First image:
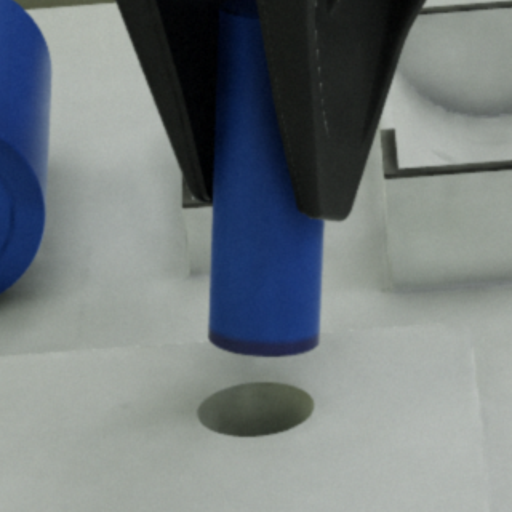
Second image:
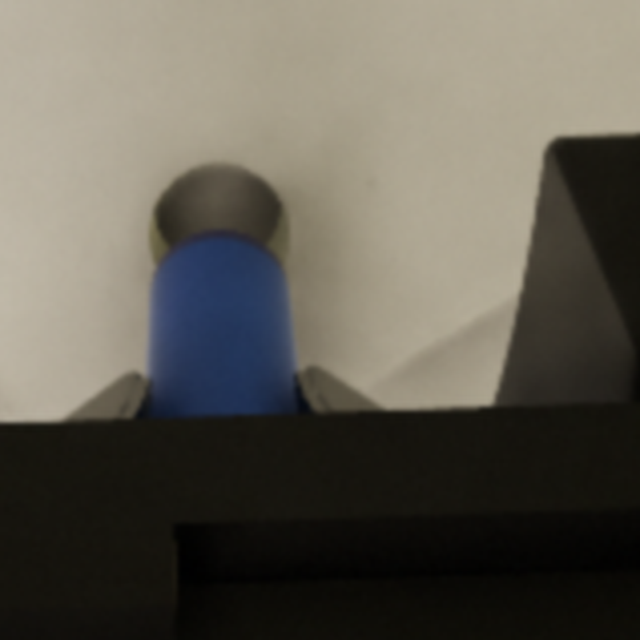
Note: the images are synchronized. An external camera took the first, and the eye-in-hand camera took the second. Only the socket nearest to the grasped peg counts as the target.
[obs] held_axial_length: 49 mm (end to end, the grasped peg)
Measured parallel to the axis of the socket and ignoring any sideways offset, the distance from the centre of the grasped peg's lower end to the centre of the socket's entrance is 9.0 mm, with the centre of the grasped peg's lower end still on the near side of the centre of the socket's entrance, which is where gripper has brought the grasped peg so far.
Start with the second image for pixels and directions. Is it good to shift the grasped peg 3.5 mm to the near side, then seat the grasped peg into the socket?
No. Tilt the grasped peg's tail end 13 degrees to the near side, pivoting on its leading end. Then make that move, and slide it straight in.
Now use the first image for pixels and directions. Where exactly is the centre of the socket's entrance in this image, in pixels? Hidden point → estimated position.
(255, 408)
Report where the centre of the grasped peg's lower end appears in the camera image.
(263, 343)
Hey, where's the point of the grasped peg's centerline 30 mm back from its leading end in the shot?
(272, 140)
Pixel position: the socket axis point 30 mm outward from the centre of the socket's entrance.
(239, 221)
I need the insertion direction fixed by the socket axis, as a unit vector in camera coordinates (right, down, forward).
[0.09, 0.88, 0.46]
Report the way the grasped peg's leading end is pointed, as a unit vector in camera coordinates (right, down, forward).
[-0.03, 0.96, 0.28]
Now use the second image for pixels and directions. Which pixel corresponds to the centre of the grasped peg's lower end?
(219, 292)
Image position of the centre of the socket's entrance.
(219, 235)
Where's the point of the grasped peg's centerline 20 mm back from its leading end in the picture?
(222, 409)
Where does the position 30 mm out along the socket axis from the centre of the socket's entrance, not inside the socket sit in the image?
(225, 331)
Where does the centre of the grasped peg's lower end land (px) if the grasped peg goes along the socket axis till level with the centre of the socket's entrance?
(217, 265)
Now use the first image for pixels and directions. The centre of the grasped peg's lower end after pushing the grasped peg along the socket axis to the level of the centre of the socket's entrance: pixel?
(268, 398)
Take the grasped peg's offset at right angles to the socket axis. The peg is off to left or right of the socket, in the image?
Right
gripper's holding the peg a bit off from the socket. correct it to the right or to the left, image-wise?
to the left
